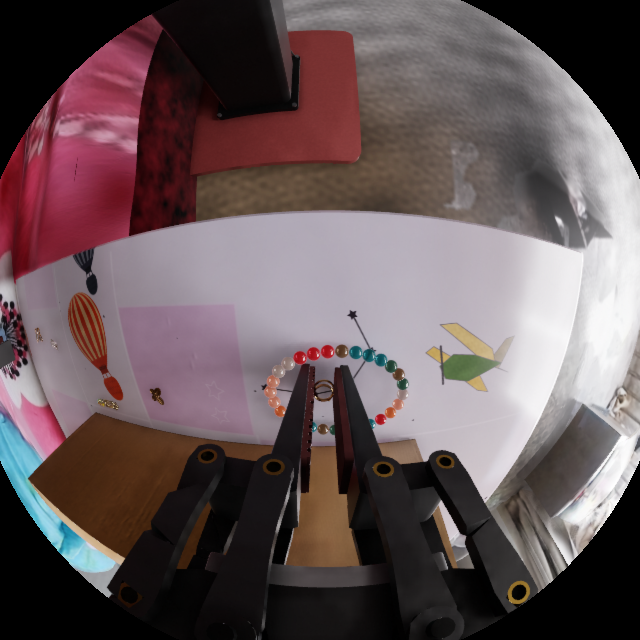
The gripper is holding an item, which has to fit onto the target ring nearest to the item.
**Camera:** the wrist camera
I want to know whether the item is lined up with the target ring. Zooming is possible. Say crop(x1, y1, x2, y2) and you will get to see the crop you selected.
crop(270, 320, 370, 420)
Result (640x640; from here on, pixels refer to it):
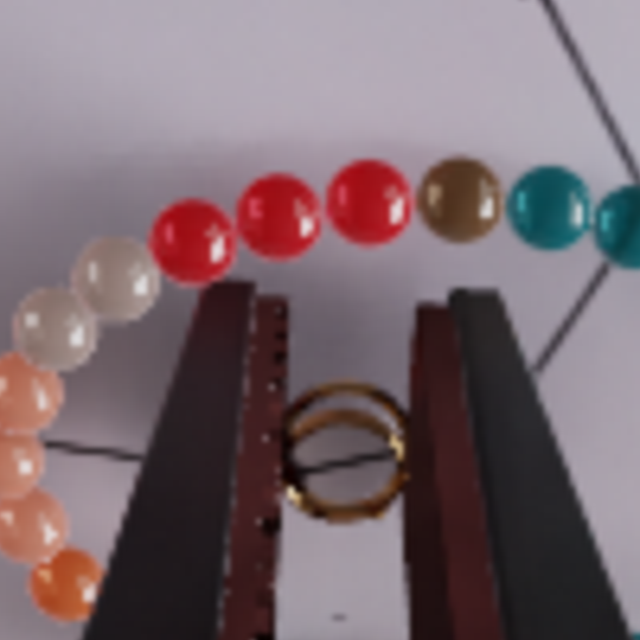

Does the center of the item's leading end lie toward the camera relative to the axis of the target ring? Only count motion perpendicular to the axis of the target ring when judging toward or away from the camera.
Yes

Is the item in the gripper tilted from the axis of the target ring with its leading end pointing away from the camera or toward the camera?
Away

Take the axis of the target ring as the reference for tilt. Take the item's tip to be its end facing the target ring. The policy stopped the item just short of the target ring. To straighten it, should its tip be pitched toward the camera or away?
Its tip should be pitched toward the camera.
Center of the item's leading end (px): (341, 447)
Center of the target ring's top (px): (345, 476)
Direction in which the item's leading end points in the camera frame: [-0.01, 0.10, 0.99]
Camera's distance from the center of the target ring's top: 14.9 cm
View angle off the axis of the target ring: 34.0°
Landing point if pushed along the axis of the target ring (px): (340, 419)
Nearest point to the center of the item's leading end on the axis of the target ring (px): (345, 505)
